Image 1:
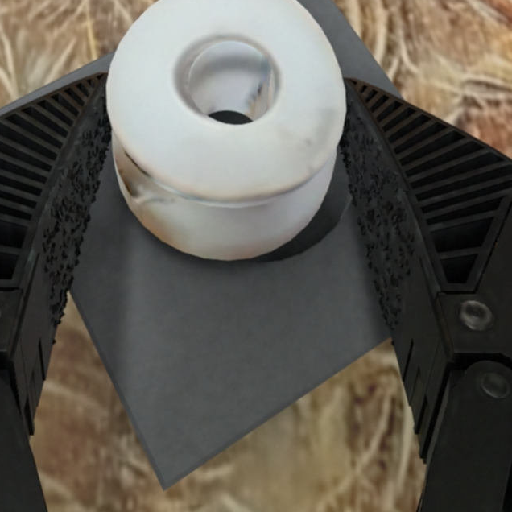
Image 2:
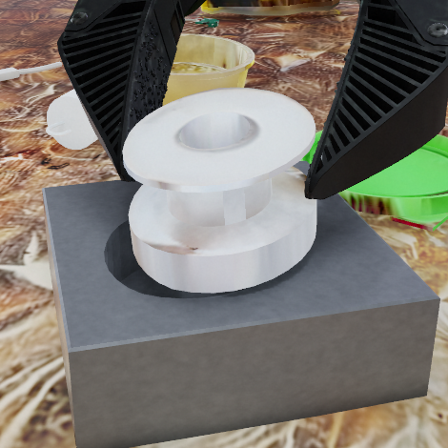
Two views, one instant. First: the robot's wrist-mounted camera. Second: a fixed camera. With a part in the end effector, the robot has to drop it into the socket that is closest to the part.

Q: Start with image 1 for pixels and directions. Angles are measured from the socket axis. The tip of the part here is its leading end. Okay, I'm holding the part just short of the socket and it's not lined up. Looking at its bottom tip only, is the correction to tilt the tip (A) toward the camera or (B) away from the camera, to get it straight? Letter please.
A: B
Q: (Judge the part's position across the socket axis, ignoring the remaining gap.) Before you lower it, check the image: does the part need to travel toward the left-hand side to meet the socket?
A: No
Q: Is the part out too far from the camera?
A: No
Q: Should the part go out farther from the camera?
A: Yes
